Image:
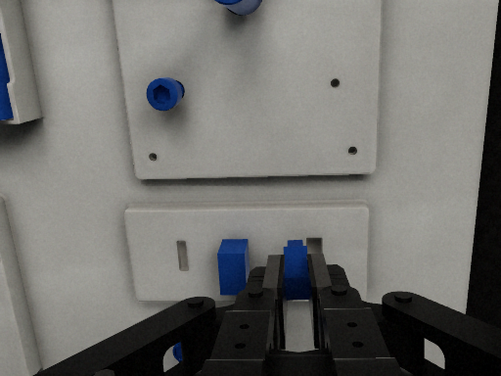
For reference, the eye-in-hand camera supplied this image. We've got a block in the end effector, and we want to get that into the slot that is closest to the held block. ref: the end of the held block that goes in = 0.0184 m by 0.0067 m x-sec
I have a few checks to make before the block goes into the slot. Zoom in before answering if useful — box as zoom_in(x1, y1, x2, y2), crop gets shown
zoom_in(220, 200, 340, 320)
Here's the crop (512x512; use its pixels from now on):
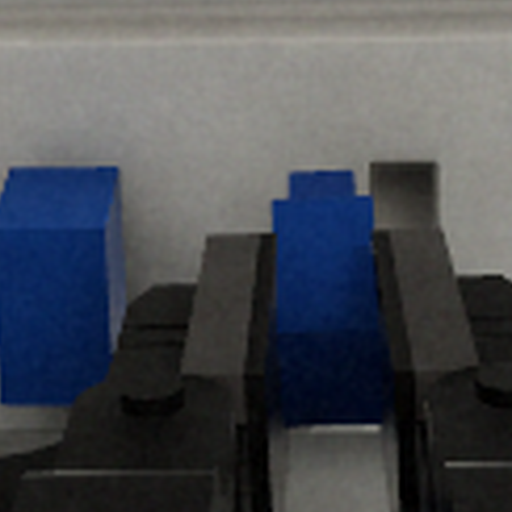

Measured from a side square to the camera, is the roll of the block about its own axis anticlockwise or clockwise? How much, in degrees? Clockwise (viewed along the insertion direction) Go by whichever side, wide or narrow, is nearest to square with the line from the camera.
Anticlockwise, 1.0°

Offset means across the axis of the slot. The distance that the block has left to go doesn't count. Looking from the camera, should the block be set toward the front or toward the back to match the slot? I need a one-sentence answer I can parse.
It should be set toward the back.

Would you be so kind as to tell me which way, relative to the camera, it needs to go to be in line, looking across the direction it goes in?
Away from the camera

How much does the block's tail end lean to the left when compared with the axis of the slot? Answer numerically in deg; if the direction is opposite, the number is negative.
-0.7

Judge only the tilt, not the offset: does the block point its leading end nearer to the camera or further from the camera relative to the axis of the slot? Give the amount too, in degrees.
Further, 0.5°

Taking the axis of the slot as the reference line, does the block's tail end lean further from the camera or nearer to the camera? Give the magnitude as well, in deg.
Nearer, 0.5°

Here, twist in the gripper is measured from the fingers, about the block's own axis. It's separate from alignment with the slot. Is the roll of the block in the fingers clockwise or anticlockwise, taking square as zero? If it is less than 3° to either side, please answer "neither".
neither
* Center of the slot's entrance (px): [405, 241]
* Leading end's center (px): [325, 252]
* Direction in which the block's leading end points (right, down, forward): [0.08, -0.29, 0.95]
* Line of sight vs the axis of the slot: 26.3°
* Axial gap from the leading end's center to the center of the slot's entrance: 16.1 mm
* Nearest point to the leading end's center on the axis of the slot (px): [412, 310]
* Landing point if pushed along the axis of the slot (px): [324, 187]
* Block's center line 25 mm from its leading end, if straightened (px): [327, 376]
